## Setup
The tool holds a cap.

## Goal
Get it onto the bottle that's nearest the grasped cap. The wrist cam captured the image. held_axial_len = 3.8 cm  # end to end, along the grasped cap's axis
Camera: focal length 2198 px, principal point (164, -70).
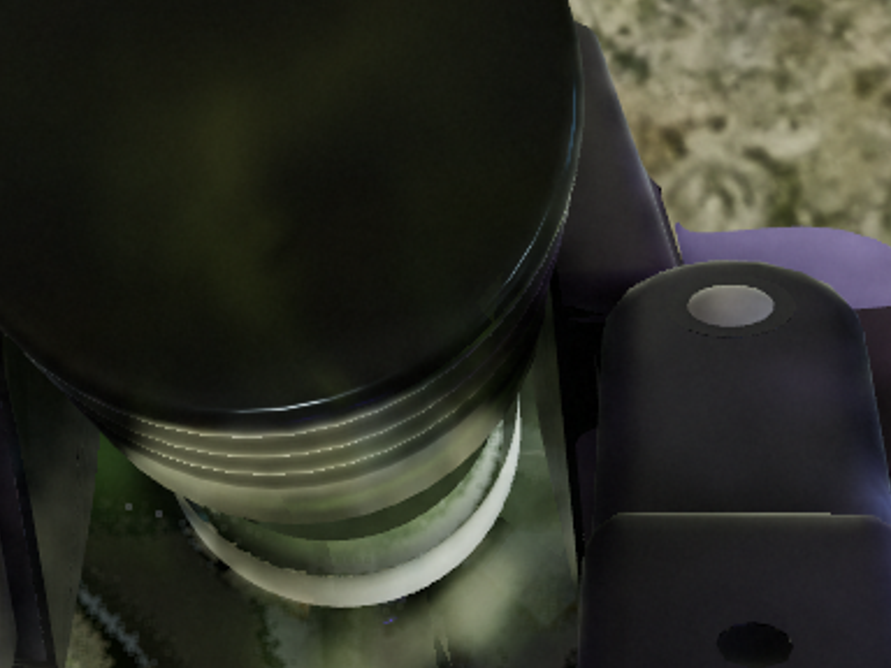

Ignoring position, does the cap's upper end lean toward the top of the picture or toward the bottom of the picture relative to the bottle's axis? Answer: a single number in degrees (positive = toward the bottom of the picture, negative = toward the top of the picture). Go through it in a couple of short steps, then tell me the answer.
Lower end at (294, 266)
30 mm back along its center line: (254, 130)
If it were straight, that would be at (260, 117)
The difference has a component of 13.6 px toward the bottom of the picture
At about 19.79 px/mm, that's 13.6 / 19.79 = 0.7 mm
Its upper end leans asin(0.7 / 30) = 1° that way, so its lower end points toward the top of the picture
Answer: 1

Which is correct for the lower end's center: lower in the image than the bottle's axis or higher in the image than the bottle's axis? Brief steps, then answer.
Lower end at (294, 266), bottle at (326, 361)
Gap along the axis ≈ 39.3 mm
Pushed straight on, it lands at (322, 388)
Its miss has a component of 27.5 px toward the bottom of the picture
Scale that way ≈ 12.91 px/mm
Offset = 27.5 / 12.91 = 2.1 mm
Answer: Lower

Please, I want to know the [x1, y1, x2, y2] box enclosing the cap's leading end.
[48, 29, 547, 522]

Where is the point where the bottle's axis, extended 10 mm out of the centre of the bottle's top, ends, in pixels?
(321, 333)

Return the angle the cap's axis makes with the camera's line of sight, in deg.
13°

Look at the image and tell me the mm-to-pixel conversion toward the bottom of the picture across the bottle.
12.9

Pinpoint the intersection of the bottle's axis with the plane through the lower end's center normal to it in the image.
(300, 232)
